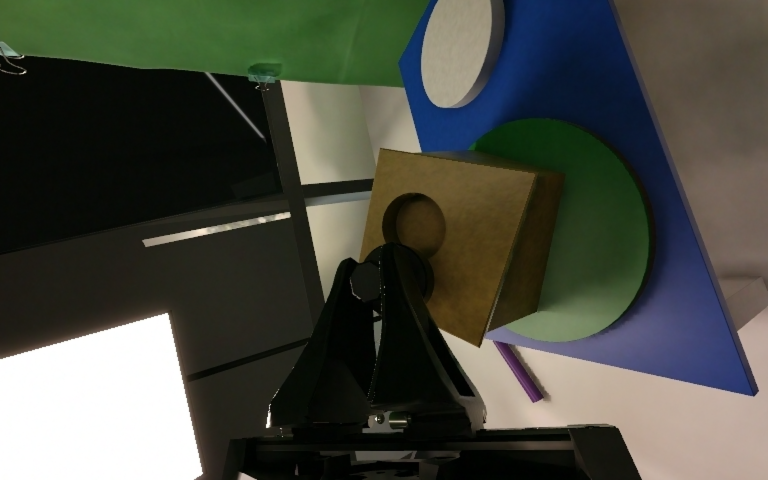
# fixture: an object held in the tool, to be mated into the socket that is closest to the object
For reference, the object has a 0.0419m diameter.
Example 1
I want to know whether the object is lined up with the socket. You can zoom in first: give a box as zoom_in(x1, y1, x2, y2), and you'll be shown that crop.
zoom_in(270, 140, 570, 440)
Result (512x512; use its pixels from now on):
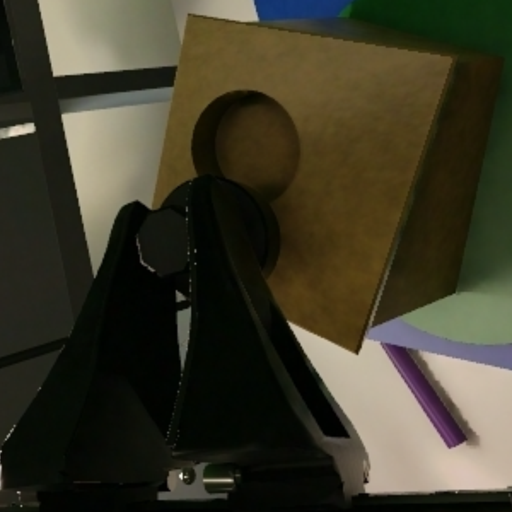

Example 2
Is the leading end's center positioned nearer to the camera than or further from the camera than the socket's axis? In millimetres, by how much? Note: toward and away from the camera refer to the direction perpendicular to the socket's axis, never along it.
further, 15.4 mm

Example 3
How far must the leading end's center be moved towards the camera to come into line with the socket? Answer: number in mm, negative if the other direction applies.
15.4

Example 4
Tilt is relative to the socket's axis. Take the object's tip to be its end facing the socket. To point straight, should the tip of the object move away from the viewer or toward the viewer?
toward

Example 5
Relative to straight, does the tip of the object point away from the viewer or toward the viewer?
away

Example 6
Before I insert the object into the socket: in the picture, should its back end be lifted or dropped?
Dropped

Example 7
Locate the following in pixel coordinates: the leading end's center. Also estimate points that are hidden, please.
[223, 238]

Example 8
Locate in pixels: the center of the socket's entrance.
[242, 149]

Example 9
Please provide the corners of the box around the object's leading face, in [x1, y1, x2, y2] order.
[172, 180, 281, 298]

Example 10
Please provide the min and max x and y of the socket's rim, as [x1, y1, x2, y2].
[191, 89, 300, 208]

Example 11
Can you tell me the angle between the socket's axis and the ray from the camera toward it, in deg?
25°

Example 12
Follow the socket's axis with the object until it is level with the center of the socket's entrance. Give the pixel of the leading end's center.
[231, 234]

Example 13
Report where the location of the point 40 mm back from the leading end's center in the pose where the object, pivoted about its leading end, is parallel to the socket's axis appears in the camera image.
[158, 271]
